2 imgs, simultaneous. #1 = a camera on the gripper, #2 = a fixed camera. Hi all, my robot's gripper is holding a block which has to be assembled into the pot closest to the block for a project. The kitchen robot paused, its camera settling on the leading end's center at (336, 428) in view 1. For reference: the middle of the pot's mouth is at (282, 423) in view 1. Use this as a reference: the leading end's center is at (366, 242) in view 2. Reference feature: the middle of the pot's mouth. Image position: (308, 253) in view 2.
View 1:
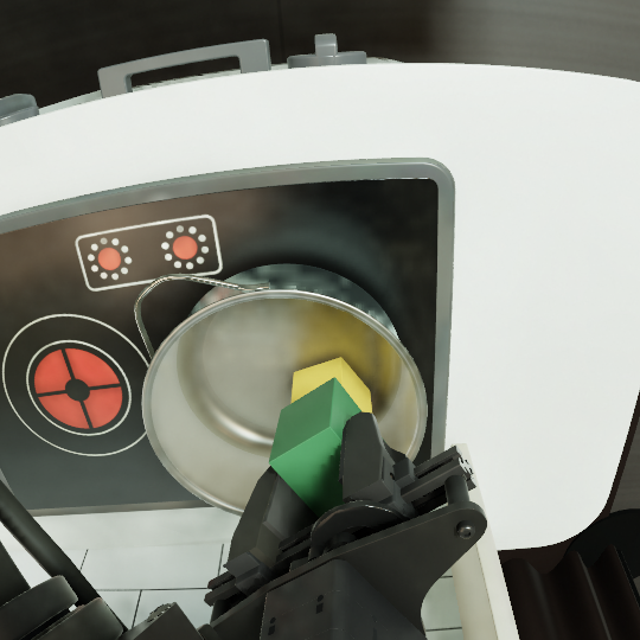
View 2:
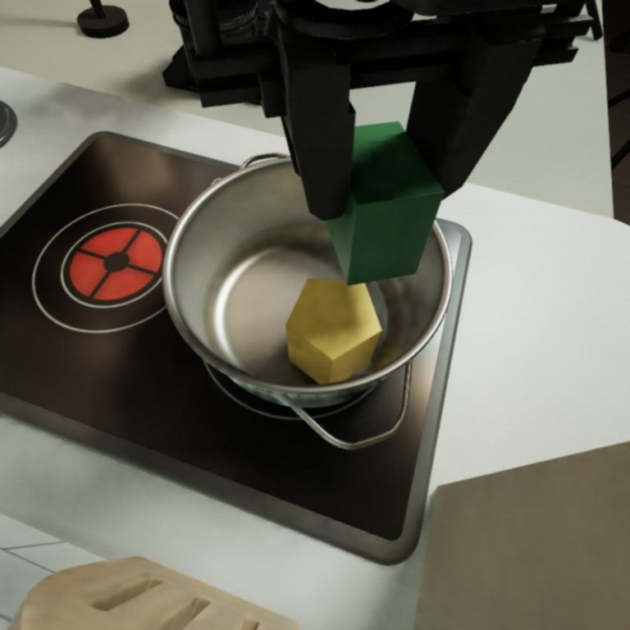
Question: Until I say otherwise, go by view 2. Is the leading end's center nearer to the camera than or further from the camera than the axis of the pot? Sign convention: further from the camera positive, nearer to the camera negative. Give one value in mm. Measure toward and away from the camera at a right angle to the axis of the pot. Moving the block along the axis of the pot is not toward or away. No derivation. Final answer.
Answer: -0.6

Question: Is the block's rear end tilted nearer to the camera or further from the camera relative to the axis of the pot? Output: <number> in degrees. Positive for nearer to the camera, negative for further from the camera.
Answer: -6

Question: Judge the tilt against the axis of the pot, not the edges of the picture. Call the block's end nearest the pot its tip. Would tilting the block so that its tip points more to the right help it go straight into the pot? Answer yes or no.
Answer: no

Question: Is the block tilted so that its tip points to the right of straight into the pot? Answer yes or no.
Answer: yes

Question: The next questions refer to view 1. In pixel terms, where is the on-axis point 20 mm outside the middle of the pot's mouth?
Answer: (279, 453)

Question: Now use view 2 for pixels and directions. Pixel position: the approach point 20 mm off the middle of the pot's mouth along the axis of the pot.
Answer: (308, 220)

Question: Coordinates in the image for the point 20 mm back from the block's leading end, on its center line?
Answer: (373, 200)

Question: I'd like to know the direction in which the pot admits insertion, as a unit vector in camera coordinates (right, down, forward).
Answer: [-0.02, 0.47, 0.88]

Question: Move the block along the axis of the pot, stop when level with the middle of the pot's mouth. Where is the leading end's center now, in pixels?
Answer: (362, 260)

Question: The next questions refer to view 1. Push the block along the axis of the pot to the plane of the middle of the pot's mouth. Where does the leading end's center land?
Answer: (335, 411)
